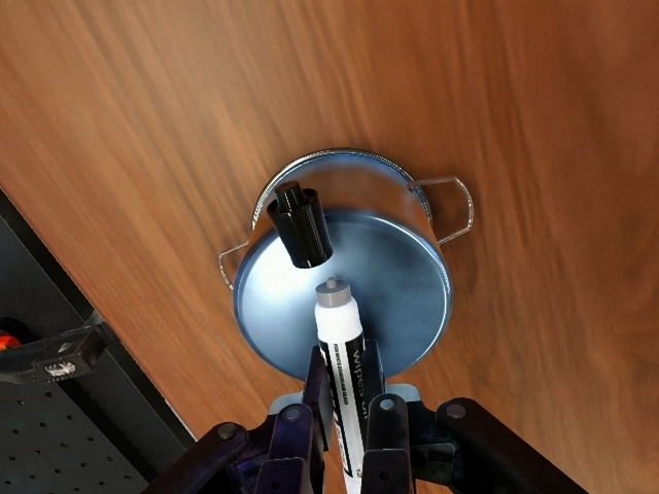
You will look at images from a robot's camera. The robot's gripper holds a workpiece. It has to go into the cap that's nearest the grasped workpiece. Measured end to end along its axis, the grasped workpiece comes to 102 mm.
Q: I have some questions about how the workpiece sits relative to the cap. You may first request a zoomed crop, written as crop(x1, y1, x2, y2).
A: crop(200, 170, 400, 370)
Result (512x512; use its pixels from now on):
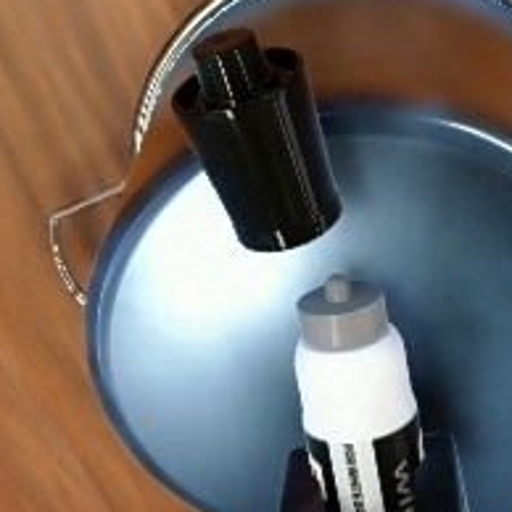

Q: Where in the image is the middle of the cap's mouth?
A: (290, 222)

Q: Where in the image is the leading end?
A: (335, 274)

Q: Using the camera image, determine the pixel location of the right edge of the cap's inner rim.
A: (338, 204)

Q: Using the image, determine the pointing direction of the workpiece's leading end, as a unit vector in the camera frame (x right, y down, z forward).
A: [-0.16, -0.94, -0.28]

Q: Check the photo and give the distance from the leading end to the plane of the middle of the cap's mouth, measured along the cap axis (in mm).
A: 12 mm

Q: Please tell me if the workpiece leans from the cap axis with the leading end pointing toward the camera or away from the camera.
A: away

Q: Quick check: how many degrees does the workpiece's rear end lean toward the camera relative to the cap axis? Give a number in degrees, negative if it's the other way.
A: 11

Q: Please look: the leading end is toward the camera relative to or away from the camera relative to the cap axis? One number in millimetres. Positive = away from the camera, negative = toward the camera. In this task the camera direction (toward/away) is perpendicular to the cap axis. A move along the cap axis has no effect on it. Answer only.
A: 2

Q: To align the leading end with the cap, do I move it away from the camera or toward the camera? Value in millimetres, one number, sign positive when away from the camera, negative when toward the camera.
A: -2

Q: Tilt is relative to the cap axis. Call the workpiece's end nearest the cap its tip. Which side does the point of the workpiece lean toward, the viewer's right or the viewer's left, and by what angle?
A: The viewer's right, 10°

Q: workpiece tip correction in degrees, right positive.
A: -10
